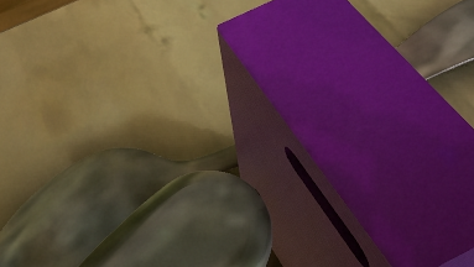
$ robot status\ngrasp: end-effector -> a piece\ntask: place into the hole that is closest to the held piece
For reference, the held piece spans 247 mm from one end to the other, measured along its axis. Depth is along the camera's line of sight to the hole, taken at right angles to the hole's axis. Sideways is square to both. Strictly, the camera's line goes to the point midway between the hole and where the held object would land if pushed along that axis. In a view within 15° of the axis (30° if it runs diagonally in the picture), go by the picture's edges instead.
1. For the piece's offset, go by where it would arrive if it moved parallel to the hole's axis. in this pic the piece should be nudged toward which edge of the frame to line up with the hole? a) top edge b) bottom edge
b
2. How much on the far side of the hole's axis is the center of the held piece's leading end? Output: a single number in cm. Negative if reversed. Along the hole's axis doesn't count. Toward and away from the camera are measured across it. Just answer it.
+0.69
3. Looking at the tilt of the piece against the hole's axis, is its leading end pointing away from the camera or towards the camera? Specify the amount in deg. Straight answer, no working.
Towards, 6°
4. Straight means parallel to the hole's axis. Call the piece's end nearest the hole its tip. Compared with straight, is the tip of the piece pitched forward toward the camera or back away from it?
The tip is pitched forward toward the camera.
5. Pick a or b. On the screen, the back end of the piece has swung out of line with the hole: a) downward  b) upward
a
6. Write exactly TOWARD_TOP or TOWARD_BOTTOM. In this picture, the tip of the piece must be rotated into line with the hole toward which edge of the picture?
TOWARD_BOTTOM
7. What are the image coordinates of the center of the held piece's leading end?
(258, 192)
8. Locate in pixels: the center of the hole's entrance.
(324, 204)
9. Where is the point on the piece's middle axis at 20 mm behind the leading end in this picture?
(175, 256)
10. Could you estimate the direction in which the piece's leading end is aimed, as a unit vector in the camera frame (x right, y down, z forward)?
[0.81, -0.58, 0.08]
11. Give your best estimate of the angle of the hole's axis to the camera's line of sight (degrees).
75°
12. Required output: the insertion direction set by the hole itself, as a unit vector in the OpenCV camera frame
[0.91, -0.40, 0.12]
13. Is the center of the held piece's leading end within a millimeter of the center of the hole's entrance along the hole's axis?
No
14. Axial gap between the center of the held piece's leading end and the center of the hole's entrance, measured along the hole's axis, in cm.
0.85 cm
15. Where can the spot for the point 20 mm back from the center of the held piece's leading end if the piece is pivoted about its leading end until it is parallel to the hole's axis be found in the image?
(165, 238)
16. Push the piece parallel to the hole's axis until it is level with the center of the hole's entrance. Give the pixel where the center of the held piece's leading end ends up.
(296, 174)
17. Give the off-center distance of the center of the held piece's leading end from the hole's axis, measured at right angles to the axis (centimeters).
0.98 cm
